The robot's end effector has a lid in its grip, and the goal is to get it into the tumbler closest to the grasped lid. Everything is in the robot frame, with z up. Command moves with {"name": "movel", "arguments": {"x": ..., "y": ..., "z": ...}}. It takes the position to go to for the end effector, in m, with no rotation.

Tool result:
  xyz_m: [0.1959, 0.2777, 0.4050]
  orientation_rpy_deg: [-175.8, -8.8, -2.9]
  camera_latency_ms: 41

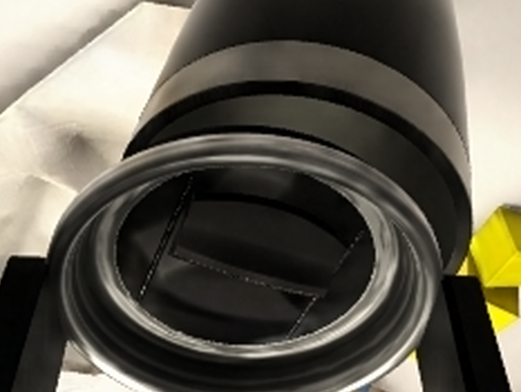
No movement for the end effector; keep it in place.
{"name": "movel", "arguments": {"x": 0.1959, "y": 0.2777, "z": 0.4050}}

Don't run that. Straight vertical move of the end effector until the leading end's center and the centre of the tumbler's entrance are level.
{"name": "movel", "arguments": {"x": 0.1959, "y": 0.2777, "z": 0.3957}}
